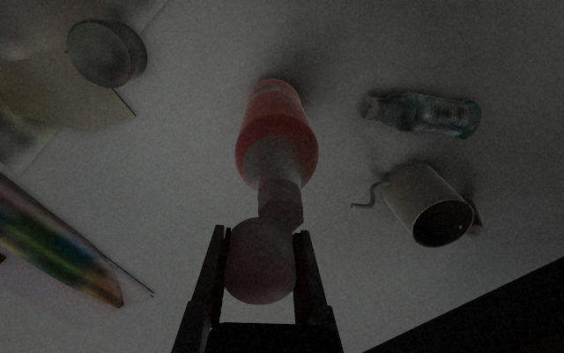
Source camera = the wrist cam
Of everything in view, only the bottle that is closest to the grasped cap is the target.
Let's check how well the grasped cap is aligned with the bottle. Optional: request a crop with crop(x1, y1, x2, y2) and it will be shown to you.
crop(190, 200, 330, 340)
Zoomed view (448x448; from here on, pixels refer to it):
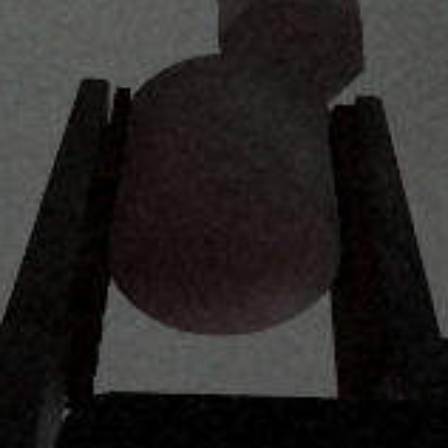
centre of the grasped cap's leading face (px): (228, 139)
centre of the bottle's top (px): (292, 53)
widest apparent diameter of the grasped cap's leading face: 214 px
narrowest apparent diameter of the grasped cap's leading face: 161 px
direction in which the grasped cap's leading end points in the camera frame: [-0.05, -0.48, 0.87]
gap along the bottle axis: 13.7 mm
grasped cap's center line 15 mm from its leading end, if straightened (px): (226, 218)
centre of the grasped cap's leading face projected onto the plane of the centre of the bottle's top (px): (229, 79)
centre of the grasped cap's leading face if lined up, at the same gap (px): (297, 111)
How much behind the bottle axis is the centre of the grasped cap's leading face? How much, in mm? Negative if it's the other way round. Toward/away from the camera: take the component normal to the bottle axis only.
4.8
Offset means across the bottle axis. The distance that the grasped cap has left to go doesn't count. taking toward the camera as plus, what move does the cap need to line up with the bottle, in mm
+4.8 mm
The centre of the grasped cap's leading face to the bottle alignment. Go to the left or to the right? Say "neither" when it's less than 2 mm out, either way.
right
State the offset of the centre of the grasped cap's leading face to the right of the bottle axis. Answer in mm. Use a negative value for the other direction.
-10.3
